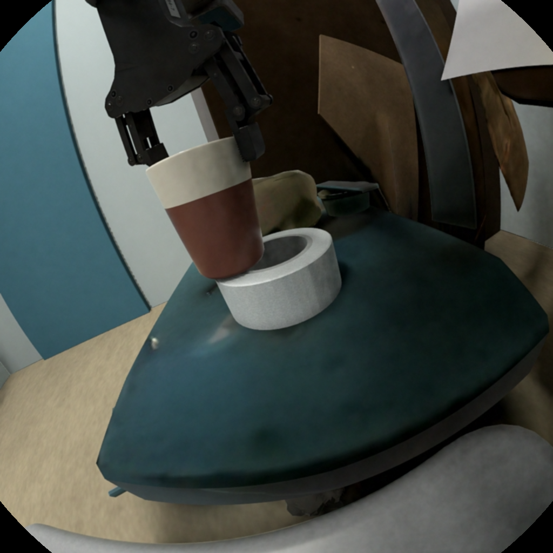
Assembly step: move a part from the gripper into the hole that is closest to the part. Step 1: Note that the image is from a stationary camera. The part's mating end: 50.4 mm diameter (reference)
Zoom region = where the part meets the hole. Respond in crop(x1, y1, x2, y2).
crop(100, 80, 350, 330)
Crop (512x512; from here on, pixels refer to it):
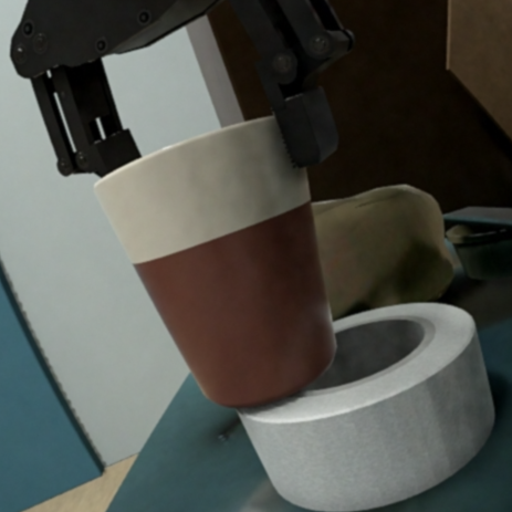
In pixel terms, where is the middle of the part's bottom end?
[271, 373]
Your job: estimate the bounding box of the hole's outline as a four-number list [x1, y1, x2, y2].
[277, 319, 424, 391]
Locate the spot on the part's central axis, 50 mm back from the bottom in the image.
[219, 227]
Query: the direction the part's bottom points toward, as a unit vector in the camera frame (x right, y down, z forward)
[0.25, 0.84, 0.48]
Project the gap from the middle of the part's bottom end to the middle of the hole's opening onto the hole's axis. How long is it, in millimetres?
3 mm
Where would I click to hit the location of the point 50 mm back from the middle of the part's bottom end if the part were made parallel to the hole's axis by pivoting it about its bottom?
[213, 229]
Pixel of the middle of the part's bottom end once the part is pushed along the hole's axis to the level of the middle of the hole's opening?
[275, 382]
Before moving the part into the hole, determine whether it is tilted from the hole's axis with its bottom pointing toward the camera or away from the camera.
Away
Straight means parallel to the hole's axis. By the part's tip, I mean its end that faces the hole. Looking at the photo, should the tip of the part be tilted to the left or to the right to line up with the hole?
To the right.
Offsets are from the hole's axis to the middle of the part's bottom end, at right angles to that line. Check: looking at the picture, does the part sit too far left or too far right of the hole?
Too far left
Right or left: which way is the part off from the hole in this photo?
It's off to the left.
